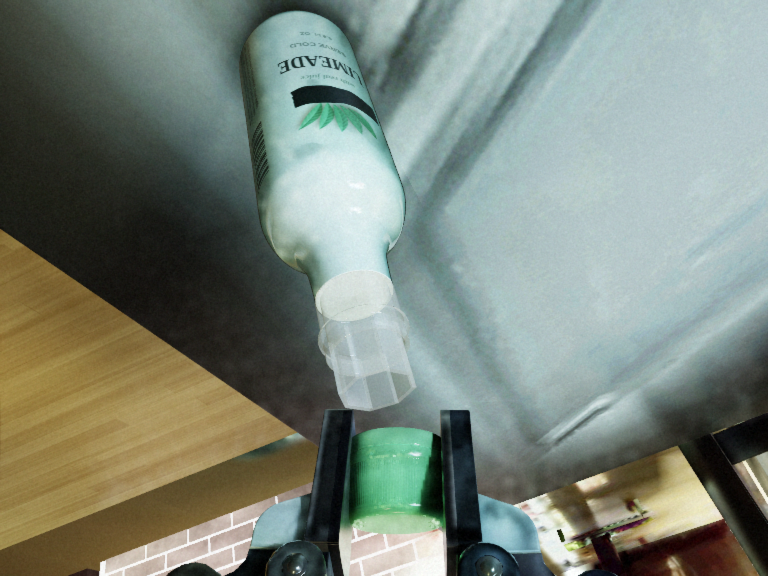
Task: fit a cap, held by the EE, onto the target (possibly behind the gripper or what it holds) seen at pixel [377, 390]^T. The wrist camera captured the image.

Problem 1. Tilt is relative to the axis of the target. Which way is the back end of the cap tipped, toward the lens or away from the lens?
Away from the lens
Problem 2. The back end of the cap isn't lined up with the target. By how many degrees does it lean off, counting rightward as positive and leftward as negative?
-13°
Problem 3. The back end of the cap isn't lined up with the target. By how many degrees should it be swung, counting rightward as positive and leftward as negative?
+13°
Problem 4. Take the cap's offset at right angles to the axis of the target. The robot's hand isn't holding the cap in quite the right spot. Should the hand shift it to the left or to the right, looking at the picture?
It should shift it to the left.
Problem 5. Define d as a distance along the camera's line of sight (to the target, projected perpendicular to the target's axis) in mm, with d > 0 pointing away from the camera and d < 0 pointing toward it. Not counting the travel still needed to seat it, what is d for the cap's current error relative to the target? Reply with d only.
9.2
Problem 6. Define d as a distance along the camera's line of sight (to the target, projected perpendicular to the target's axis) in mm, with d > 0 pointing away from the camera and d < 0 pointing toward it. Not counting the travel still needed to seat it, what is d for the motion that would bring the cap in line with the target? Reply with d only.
-9.2
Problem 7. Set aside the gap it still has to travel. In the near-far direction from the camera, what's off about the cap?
It's too far from the camera.
